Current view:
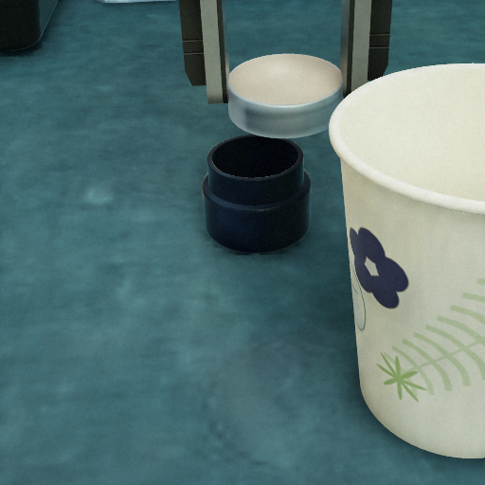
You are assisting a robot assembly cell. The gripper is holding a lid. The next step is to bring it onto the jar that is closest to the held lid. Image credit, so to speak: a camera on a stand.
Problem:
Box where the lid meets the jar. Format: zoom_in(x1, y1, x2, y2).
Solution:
zoom_in(170, 10, 430, 270)
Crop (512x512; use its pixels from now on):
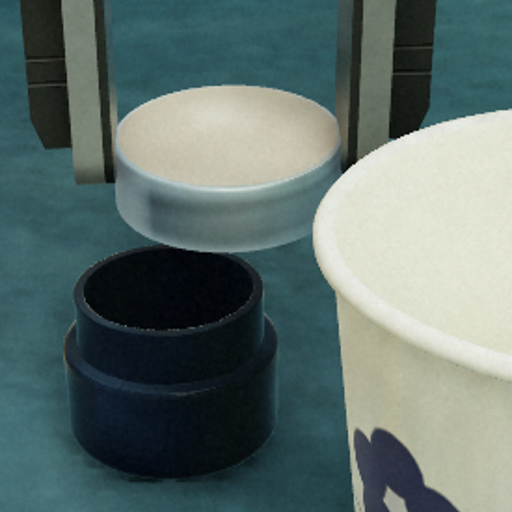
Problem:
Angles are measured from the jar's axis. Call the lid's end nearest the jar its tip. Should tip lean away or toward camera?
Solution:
toward
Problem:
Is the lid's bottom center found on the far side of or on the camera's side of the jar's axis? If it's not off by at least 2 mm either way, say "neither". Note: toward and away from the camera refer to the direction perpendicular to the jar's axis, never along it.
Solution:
Camera's side
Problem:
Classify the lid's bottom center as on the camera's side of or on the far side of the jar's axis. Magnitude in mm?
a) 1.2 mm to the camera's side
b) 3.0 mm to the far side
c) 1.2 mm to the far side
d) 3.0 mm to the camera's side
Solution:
d
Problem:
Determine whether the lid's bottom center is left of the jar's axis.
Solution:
No
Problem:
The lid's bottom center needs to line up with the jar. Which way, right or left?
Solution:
Left
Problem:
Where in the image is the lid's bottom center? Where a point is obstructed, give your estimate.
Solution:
[227, 195]
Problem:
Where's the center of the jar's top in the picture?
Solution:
[168, 286]
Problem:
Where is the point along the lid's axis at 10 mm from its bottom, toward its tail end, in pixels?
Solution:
[227, 144]
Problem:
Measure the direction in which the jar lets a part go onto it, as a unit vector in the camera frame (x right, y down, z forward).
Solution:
[0.05, 0.82, 0.57]
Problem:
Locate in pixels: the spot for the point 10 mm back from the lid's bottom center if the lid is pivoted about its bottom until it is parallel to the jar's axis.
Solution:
[227, 142]
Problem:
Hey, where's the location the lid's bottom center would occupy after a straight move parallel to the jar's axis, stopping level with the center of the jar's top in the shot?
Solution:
[228, 292]
